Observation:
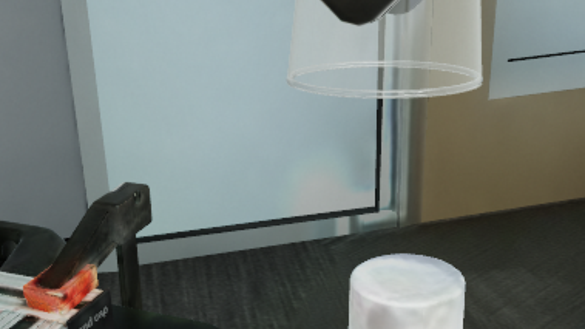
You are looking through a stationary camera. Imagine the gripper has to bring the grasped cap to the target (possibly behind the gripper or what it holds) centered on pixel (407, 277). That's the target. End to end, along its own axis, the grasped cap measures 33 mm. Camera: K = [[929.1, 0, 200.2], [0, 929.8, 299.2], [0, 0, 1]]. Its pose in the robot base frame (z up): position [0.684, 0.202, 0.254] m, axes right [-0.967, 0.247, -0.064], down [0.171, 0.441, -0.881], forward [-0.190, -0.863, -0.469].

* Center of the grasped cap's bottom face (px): [382, 81]
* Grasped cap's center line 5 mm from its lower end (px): [384, 45]
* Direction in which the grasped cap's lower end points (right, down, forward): [0.03, 0.92, 0.38]
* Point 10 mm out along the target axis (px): [410, 217]
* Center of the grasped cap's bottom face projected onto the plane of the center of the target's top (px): [377, 267]
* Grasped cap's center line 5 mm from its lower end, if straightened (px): [383, 45]
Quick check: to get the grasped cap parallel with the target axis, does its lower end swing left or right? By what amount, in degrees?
Right, 1 deg
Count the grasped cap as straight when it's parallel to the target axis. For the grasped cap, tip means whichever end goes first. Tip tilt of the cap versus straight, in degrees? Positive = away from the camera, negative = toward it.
-6°
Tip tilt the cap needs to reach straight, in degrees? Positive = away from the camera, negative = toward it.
+6°
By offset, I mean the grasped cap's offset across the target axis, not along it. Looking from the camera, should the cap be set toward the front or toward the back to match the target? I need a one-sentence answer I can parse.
It should be set toward the front.
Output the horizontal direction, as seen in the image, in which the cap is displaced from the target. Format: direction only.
left
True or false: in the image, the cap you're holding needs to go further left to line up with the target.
False
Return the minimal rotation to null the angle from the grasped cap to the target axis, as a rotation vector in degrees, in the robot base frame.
[-5, 3, 0]
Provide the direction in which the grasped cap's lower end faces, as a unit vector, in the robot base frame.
[0.06, 0.09, -0.99]
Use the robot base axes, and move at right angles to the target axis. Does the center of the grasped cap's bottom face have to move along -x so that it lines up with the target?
Yes
